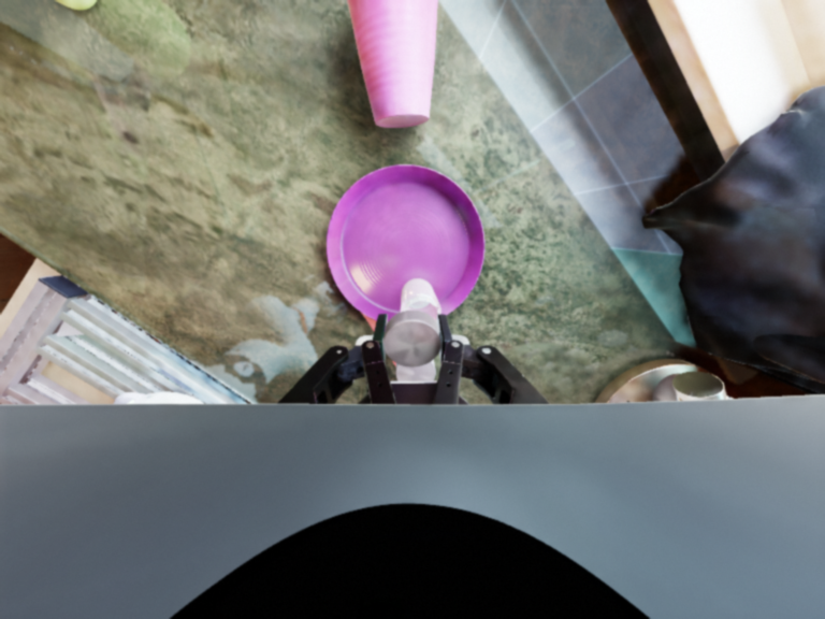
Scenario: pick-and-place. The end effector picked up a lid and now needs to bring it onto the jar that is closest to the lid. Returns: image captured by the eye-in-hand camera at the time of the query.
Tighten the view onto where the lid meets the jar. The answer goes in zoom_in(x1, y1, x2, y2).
zoom_in(350, 260, 460, 370)
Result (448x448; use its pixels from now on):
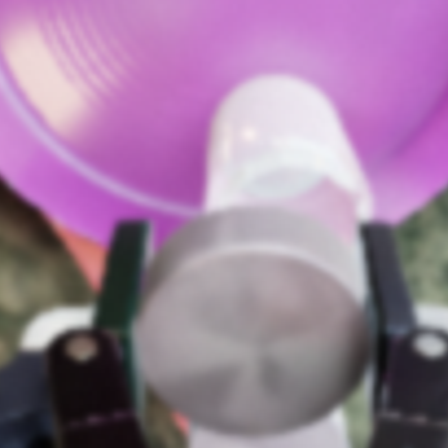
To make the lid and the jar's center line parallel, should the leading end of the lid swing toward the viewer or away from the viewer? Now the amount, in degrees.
away, 10.7°
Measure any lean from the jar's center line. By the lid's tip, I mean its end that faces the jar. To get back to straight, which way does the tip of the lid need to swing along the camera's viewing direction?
Away from the camera
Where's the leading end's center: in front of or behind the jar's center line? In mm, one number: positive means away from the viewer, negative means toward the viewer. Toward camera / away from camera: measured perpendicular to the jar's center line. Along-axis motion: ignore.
-6
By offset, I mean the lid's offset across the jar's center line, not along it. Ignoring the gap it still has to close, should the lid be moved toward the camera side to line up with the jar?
No
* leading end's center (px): (253, 300)
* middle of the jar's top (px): (292, 234)
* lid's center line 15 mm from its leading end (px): (253, 349)
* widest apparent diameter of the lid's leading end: 223 px
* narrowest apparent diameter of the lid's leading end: 183 px
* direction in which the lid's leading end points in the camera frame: [-0.01, -0.49, 0.87]
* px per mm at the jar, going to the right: 4.2
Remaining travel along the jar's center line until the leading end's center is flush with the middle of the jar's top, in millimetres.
Can't tell exactly at this size: probably 32 to 56 mm. A closer look would help.
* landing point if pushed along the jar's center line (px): (248, 217)
